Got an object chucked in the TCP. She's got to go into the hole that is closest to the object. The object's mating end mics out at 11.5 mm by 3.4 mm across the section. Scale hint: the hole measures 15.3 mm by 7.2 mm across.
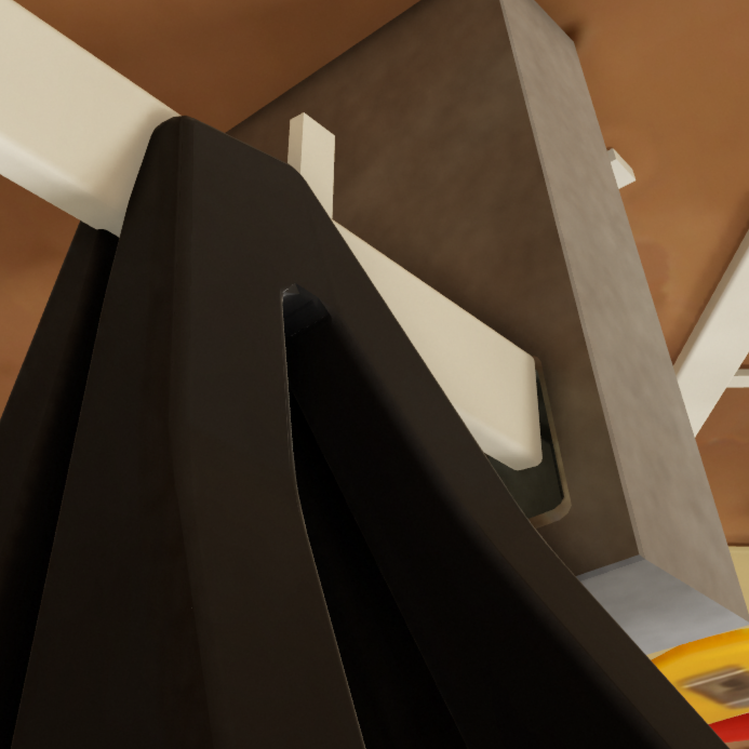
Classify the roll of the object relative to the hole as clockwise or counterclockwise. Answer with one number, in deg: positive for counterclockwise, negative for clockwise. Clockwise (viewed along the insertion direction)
-7.7
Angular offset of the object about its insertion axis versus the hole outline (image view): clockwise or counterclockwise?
clockwise
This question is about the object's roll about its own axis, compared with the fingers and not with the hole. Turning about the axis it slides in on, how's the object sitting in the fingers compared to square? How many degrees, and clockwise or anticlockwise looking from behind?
7.1 degrees clockwise
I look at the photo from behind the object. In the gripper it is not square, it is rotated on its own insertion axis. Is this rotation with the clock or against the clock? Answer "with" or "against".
with
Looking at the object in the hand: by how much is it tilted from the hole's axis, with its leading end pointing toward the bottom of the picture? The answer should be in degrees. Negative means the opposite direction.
-1.2
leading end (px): (526, 413)
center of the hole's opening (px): (518, 443)
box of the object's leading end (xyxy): [508, 355, 546, 474]
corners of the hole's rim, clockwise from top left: (476, 389), (535, 362), (566, 504), (500, 529)
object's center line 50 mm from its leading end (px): (142, 171)
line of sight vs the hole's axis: 38.7 deg
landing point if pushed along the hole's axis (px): (531, 417)
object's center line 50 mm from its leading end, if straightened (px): (149, 159)
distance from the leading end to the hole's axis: 3 mm
